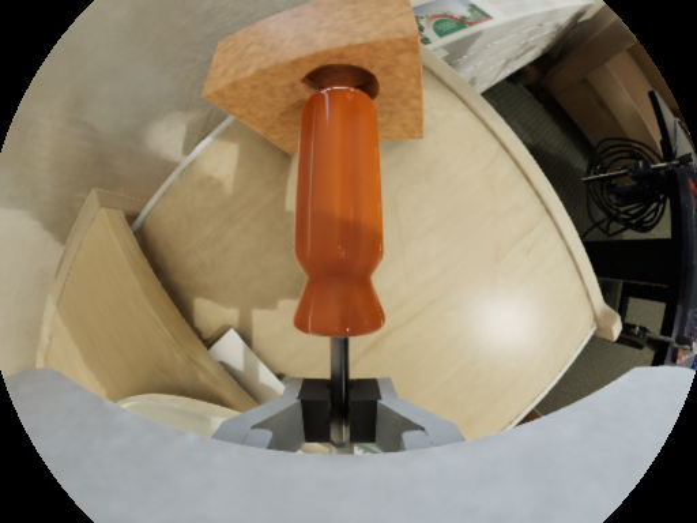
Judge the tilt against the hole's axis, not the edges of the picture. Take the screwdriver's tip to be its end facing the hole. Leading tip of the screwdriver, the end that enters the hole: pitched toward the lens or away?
Away
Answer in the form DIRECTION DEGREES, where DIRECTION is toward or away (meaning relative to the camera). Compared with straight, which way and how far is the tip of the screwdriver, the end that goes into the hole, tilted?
away 8
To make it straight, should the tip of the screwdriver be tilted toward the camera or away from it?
The tip should be tilted 8° toward the camera.
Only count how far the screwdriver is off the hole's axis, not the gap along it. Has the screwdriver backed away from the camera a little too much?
Yes
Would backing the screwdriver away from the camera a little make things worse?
Yes
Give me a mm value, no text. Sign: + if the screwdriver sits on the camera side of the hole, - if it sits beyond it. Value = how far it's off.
-6.3
